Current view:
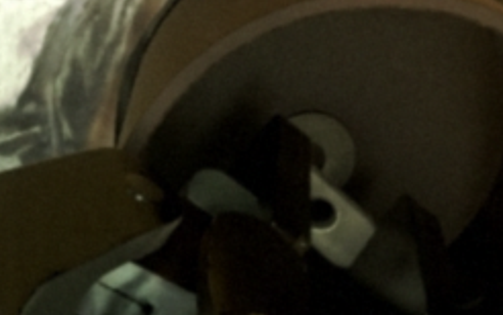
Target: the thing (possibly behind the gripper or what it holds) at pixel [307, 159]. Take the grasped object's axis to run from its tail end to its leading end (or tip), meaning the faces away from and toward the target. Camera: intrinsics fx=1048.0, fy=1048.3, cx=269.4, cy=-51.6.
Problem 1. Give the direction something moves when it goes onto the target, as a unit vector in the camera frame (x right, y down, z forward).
[-0.05, -0.18, 0.98]
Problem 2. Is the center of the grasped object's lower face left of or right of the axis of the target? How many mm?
0.0 mm
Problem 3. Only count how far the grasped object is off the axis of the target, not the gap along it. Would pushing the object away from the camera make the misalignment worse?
No
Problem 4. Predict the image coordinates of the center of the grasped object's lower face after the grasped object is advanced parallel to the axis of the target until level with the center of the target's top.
(304,145)
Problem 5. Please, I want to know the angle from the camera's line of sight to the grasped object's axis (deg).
24.7°
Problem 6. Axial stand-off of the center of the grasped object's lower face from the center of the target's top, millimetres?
28.8 mm
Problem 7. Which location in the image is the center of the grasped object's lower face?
(318,206)
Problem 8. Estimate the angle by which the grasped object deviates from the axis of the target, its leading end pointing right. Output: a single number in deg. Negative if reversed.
-0.2
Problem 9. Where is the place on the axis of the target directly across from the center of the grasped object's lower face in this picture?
(321,222)
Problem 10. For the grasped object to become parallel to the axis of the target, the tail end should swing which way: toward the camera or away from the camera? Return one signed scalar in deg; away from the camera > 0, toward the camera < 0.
0.0
